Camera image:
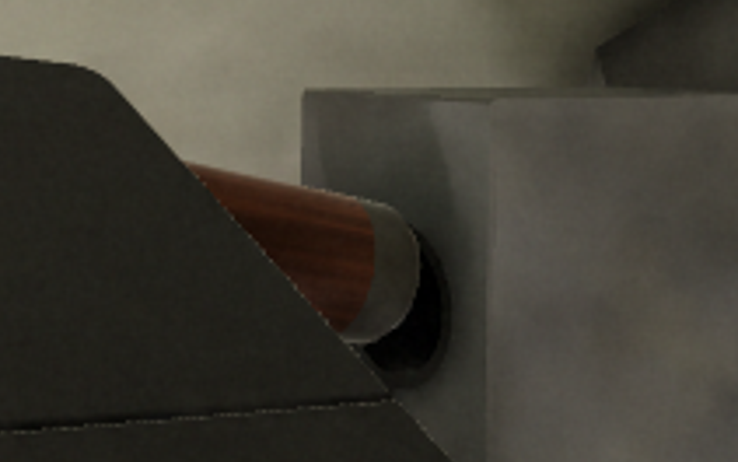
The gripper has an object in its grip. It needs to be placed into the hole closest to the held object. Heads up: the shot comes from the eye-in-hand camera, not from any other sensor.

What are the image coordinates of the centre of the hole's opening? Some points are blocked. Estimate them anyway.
[393, 303]
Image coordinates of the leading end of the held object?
[386, 276]
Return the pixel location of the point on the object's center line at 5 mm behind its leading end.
[341, 267]
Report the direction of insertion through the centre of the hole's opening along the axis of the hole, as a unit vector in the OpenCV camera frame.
[0.76, 0.04, 0.65]
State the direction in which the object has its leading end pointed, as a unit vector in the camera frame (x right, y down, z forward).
[0.78, 0.26, 0.56]
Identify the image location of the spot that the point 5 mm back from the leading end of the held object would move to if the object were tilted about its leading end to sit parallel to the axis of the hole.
[342, 281]
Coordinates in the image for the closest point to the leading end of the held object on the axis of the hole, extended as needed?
[358, 308]
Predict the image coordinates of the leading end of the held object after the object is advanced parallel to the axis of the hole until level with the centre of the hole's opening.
[422, 271]
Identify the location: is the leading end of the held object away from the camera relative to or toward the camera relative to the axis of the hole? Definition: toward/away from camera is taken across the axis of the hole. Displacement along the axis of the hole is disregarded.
Toward
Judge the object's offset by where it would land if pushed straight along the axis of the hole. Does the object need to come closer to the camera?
No.
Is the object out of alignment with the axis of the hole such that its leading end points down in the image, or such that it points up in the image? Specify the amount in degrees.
Down, 14°
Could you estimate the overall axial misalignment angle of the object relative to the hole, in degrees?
14°
